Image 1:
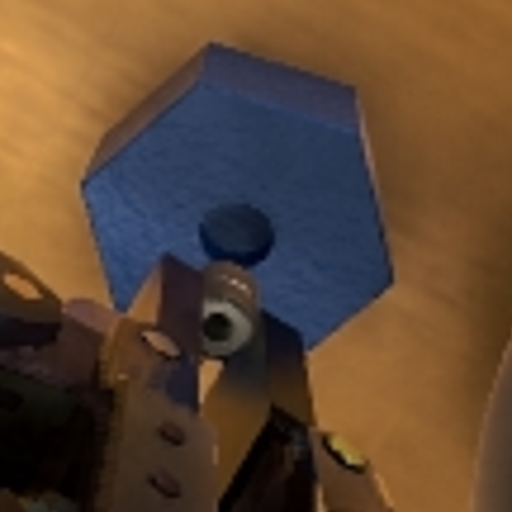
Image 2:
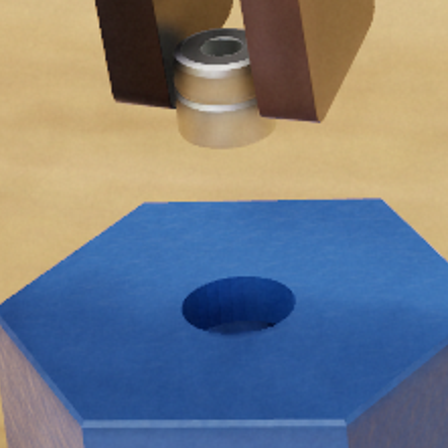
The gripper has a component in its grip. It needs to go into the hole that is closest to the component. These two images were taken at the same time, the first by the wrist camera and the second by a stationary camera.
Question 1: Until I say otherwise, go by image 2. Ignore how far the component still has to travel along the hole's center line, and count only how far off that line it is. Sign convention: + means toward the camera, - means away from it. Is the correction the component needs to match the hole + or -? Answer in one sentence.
The correction is -.
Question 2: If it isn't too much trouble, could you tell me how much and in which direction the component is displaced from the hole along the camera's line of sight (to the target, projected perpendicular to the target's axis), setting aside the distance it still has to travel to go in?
3.3 mm toward the camera
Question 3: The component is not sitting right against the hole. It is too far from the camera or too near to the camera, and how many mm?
Too near to the camera, by 3.3 mm.
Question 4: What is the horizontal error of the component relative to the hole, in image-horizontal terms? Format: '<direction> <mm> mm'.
right 0.6 mm
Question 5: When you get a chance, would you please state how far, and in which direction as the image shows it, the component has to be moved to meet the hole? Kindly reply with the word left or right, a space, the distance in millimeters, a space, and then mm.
left 0.6 mm
